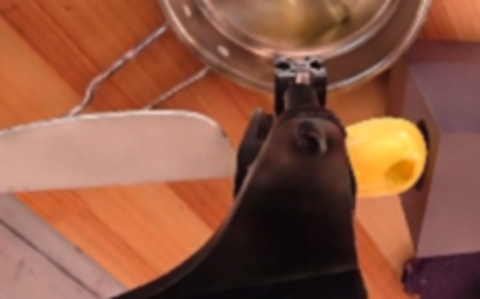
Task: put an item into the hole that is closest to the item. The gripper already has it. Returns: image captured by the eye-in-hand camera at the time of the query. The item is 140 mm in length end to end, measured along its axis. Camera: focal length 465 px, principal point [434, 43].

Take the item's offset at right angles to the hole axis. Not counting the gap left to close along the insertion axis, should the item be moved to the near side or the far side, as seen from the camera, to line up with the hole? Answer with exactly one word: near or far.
far
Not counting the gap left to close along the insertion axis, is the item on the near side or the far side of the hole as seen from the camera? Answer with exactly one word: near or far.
near
